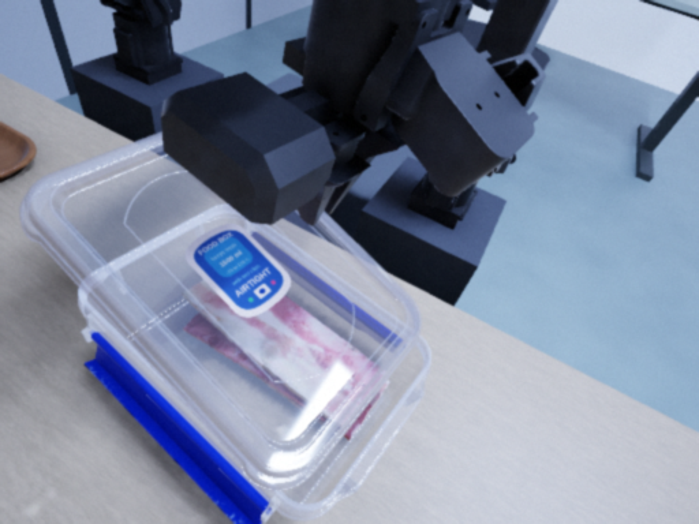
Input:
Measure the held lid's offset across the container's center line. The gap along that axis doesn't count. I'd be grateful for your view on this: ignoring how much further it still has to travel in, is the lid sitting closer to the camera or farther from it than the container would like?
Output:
farther

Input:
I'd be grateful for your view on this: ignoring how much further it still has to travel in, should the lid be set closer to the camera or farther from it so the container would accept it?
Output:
closer

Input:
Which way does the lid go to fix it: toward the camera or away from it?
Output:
Toward the camera, 11 mm.

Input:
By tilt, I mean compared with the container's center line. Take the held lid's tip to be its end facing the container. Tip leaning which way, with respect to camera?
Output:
Away from the camera.

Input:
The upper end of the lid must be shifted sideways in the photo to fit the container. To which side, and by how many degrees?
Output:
Left, 11°

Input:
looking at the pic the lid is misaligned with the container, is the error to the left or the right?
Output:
to the left
